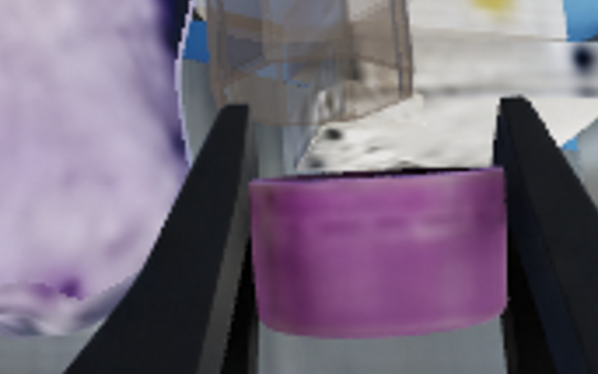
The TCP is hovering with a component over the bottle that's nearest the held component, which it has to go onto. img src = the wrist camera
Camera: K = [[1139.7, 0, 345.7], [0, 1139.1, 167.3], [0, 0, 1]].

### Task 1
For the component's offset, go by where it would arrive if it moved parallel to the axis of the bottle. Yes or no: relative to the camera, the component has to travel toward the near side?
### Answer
Yes
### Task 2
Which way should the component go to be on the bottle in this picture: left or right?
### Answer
left
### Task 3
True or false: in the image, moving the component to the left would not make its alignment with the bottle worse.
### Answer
True
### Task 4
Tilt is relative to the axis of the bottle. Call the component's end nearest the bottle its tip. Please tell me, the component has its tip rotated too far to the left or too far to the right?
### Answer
Too far to the right.
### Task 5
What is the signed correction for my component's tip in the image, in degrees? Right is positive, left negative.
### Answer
-2°
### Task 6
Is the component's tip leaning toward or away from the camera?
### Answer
It's leaning toward the camera.
